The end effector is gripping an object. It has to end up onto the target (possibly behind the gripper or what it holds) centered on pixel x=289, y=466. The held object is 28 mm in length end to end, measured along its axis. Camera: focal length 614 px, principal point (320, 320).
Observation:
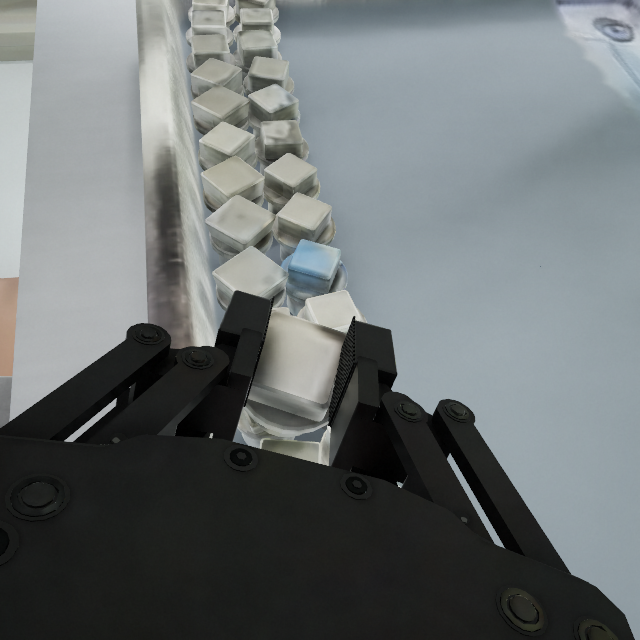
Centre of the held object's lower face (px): (285, 401)
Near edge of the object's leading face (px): (281, 438)
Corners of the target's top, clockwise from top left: (261, 436), (321, 440), (319, 499), (254, 494)
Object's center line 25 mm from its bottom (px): (296, 362)
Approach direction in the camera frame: [-0.08, 0.61, 0.79]
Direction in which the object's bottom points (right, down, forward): [-0.15, 0.47, 0.87]
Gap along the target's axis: 29.3 mm
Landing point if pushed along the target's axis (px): (281, 451)
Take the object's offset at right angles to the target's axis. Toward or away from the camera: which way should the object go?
Toward the camera
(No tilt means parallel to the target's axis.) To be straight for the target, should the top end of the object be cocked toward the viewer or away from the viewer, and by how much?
Away from the viewer, 9°
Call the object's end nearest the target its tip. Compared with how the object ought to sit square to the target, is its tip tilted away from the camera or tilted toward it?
Away from the camera
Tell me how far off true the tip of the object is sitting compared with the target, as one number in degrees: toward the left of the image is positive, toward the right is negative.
4°
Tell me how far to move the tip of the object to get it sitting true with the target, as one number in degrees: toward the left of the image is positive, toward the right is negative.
-4°
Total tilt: 10°
